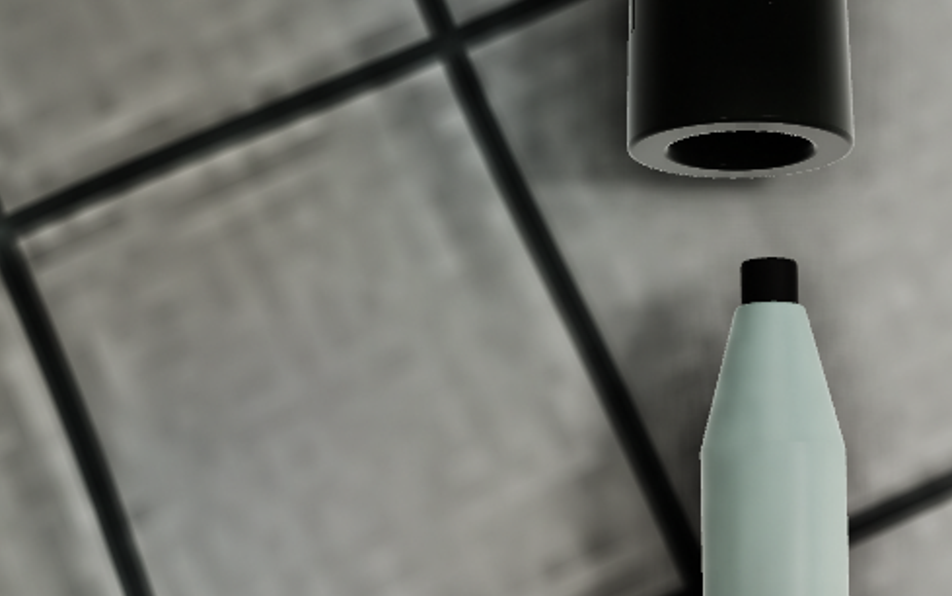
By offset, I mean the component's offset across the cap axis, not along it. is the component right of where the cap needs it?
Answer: yes

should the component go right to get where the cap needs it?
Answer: no
